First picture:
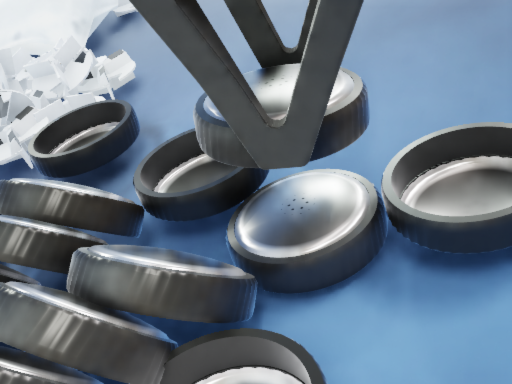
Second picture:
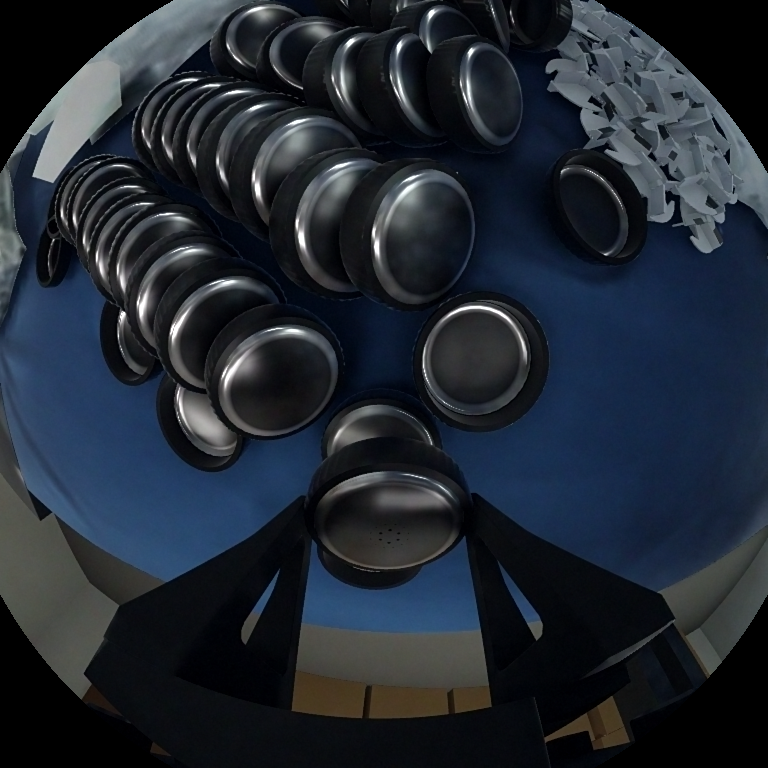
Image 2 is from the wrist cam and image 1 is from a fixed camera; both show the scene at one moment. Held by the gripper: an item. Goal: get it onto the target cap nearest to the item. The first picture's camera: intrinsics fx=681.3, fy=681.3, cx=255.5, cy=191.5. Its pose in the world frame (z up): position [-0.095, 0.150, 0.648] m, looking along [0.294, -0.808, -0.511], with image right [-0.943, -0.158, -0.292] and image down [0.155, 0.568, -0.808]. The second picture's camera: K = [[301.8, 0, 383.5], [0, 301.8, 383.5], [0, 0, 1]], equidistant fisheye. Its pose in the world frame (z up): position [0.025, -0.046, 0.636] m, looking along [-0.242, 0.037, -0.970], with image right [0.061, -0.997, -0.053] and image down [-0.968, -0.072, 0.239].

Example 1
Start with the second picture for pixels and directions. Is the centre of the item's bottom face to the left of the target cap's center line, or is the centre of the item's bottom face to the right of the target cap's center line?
right
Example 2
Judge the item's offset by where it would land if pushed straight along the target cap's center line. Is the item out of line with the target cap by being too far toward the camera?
No
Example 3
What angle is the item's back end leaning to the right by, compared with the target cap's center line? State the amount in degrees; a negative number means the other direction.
5
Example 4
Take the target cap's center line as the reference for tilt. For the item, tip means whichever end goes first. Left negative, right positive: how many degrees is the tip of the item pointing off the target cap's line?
-5°
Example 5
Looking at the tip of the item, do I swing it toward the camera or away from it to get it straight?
Away
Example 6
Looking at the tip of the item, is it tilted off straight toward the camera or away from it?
Toward
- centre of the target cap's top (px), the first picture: x=297, y=203
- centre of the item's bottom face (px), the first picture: x=283, y=128
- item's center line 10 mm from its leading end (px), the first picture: x=279, y=100
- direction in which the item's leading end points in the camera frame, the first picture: [0.15, 0.86, 0.48]
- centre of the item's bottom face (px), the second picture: x=388, y=502
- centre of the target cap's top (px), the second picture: x=380, y=460
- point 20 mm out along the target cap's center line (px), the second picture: x=376, y=484
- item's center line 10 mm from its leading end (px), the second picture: x=388, y=522
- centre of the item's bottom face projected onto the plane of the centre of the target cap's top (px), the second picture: x=390, y=465
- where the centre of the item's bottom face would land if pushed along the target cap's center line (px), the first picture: x=304, y=195
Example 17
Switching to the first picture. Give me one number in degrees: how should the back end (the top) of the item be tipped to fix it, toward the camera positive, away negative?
+2°
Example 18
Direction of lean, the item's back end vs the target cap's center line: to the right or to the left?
right
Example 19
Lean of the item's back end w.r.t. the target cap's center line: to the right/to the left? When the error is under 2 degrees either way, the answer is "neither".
right
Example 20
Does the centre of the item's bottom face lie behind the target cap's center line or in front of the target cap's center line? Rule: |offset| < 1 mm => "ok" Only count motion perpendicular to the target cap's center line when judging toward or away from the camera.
behind
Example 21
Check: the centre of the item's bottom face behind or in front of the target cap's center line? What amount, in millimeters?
4.0 mm behind
